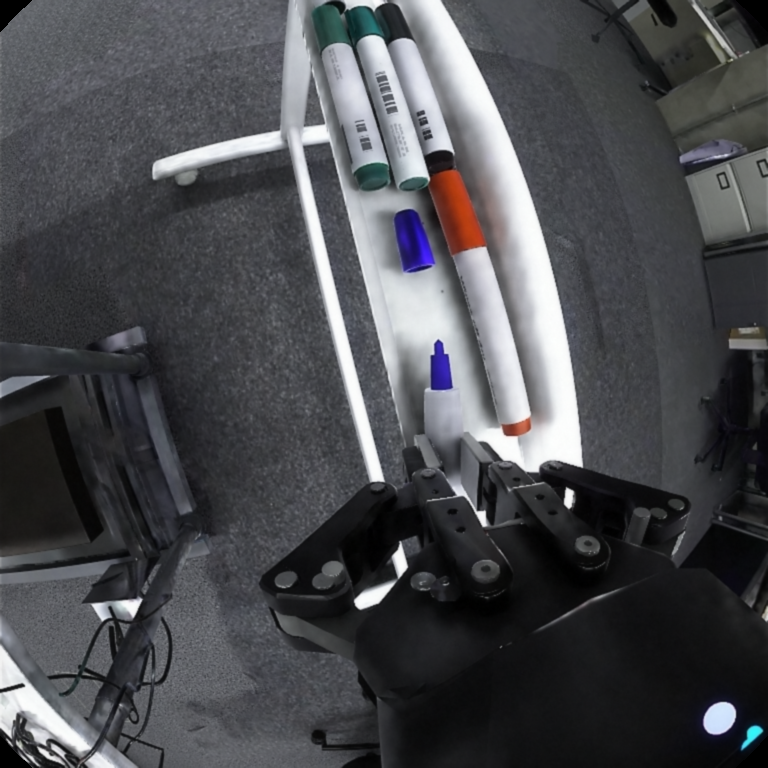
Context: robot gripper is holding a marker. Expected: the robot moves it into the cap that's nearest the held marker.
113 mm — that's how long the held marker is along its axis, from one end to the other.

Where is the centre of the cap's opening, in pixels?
(419,268)
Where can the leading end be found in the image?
(438,338)
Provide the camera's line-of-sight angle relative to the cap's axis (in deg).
81
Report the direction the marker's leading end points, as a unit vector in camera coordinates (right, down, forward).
[-0.09, -0.99, -0.14]
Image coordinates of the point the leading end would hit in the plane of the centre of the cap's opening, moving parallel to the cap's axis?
(420,265)
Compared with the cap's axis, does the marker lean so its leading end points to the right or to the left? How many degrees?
9° right
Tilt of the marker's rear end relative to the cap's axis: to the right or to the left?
Left
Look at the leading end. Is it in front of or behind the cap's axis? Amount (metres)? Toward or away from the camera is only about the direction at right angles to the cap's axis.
Unclear from this view: somewhere between 0.0090 m in front and 0.0030 m behind. I'd look again from closer, or from another side.
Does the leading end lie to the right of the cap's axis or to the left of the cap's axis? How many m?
0.0006 m right
